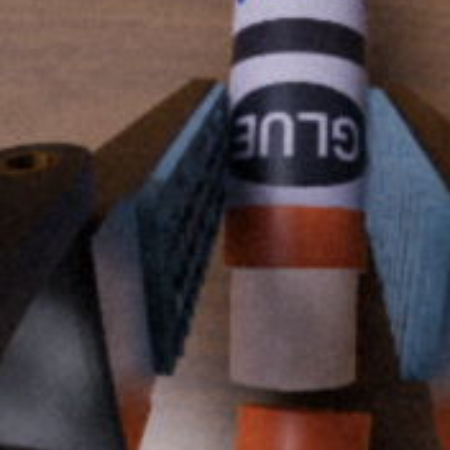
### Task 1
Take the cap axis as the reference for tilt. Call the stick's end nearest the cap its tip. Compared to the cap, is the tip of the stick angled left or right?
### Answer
Right.
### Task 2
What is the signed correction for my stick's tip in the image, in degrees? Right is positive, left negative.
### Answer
-4°
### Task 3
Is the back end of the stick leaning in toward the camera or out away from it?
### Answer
toward
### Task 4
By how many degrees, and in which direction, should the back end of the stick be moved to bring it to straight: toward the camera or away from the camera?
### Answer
12°, away from the camera
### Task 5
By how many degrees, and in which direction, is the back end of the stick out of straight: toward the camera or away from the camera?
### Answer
12°, toward the camera
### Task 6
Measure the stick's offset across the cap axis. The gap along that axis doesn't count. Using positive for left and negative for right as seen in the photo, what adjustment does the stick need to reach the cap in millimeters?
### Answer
-3.0 mm
